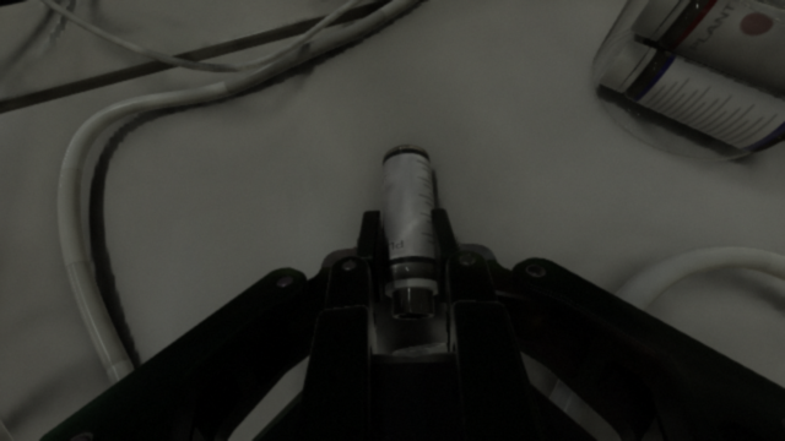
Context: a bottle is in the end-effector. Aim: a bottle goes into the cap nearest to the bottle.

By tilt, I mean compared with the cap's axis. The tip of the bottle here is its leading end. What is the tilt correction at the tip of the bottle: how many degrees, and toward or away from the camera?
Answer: 7° away from the camera
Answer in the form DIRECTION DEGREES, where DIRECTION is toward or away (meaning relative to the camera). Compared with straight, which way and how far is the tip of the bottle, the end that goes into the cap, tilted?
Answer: toward 7
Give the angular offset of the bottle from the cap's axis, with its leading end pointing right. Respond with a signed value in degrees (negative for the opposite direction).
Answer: -7
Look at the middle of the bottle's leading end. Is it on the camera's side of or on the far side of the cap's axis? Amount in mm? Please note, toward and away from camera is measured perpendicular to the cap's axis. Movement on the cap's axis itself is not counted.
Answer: Hard to tell from this view: probably between 28.0 mm to the camera's side and 5.0 mm to the camera's side. A closer look or another angle would help.
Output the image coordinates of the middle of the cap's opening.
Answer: (419, 347)
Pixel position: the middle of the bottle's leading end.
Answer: (413, 316)
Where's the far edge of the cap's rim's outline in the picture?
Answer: (418, 346)
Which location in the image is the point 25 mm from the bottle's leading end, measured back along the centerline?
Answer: (410, 255)
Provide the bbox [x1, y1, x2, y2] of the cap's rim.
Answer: [397, 344, 441, 352]
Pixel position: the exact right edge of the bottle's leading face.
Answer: (434, 315)
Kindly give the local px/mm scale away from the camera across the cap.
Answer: 0.2
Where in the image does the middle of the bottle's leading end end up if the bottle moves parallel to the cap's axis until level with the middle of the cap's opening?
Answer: (419, 350)
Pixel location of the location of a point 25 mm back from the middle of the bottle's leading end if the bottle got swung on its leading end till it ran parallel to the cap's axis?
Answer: (402, 254)
